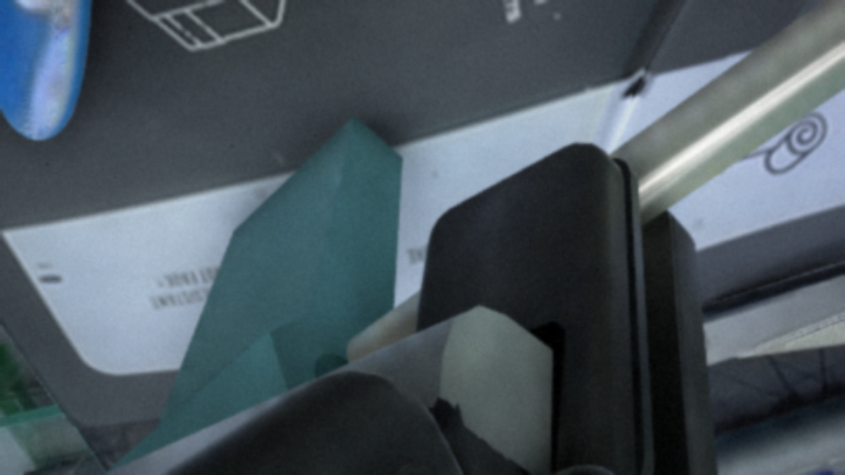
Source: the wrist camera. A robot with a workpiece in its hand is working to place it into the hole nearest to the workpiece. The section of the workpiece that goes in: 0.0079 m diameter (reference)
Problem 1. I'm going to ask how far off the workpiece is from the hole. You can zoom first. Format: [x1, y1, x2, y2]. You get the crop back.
[270, 305, 440, 475]
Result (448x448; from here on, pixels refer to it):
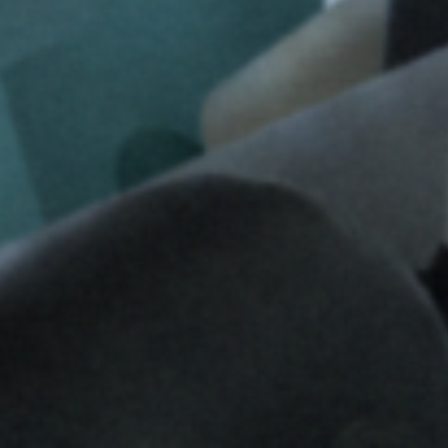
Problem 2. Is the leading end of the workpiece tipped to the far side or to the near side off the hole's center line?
near side
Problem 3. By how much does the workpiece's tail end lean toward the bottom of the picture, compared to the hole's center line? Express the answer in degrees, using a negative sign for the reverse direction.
3
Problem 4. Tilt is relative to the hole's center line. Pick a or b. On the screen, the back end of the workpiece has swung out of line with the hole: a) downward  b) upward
a
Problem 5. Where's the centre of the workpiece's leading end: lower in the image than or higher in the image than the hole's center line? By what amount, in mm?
higher, 0.1 mm
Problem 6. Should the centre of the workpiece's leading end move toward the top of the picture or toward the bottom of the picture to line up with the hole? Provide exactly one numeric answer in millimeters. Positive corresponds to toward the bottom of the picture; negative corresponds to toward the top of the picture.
0.1
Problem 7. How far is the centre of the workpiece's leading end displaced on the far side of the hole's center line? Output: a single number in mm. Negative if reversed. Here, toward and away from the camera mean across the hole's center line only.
0.4
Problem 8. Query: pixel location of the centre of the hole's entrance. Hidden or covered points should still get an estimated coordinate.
[198, 219]
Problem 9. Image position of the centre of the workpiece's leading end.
[250, 175]
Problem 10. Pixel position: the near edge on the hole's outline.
[150, 257]
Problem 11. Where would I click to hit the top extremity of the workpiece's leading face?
[198, 99]
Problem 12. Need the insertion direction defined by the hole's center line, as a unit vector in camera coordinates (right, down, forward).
[-0.70, 0.60, 0.39]
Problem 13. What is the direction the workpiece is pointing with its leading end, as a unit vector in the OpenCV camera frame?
[-0.76, 0.56, 0.33]
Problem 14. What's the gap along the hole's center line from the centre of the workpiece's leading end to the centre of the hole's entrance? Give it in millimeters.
3.2 mm
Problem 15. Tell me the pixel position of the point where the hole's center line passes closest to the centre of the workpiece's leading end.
[248, 179]
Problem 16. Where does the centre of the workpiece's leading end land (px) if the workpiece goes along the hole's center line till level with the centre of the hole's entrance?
[200, 214]
